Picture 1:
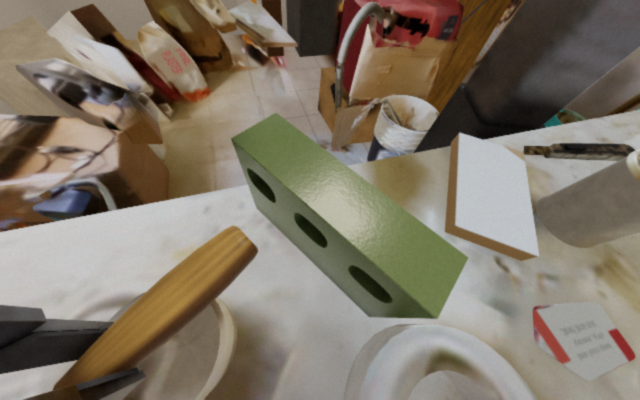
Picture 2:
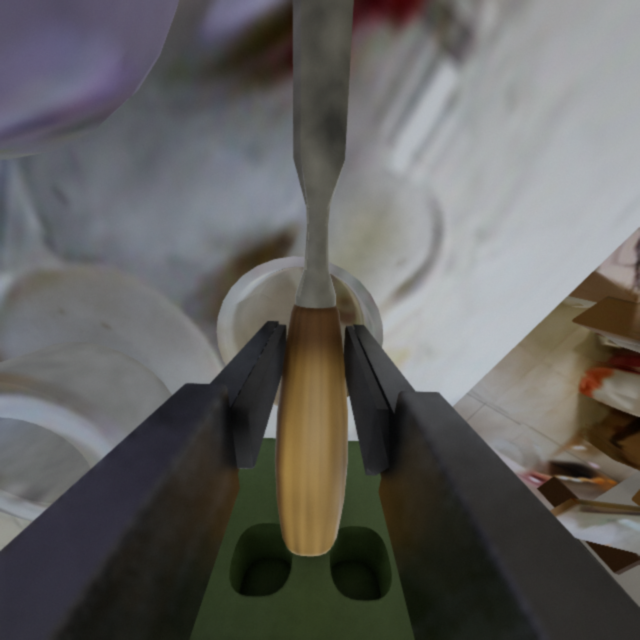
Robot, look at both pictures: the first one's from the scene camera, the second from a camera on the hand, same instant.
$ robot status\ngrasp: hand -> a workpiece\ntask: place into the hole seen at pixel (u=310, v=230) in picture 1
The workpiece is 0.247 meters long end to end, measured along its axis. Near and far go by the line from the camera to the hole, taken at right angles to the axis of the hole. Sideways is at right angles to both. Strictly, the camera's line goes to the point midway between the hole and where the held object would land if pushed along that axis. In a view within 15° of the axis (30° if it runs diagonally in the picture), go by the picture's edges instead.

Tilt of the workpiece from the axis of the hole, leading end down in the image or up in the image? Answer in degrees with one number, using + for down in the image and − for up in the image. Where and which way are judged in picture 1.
-1
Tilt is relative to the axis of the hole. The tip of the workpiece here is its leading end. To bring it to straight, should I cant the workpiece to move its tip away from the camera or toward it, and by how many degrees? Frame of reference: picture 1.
Tip away from the camera, 4°
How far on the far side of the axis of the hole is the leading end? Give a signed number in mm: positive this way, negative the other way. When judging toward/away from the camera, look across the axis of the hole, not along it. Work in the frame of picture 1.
3.4
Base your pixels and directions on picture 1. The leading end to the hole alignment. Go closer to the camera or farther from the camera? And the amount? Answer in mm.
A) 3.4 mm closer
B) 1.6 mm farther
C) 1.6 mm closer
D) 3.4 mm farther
A
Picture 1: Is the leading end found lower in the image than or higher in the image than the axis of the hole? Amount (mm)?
higher, 24.8 mm
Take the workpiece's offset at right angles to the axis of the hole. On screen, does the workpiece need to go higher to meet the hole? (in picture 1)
No
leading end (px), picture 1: [247, 237]
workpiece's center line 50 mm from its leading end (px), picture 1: [175, 300]
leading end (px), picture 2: [309, 529]
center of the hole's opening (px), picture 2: [262, 555]
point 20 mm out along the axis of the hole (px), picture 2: [260, 532]
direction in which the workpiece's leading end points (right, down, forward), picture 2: [-0.03, 0.97, 0.25]
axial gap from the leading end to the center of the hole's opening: 32.7 mm
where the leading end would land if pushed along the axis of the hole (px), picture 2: [309, 568]
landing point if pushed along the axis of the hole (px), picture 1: [285, 205]
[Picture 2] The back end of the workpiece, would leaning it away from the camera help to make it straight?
No
